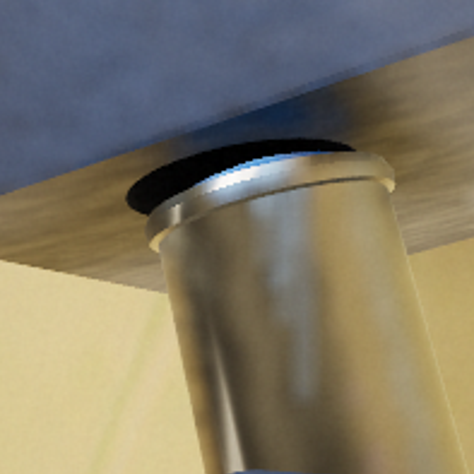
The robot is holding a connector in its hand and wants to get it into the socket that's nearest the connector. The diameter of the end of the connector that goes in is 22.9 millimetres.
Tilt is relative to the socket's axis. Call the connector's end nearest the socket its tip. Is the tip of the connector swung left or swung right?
It's swung left.
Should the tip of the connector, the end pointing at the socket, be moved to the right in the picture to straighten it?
Yes
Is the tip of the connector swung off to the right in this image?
No.
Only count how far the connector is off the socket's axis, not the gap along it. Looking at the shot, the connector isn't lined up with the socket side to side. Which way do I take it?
Left
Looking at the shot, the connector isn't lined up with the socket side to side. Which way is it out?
Right
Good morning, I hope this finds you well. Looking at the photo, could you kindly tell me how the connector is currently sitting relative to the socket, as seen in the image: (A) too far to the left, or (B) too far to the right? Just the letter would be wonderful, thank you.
B
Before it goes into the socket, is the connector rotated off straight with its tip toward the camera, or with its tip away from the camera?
It's rotated with its tip toward the camera.
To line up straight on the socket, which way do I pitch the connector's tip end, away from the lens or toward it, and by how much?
Away from the lens, 4°
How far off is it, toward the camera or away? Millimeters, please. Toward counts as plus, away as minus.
+9 mm
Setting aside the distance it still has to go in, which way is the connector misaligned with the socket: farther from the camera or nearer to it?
Nearer
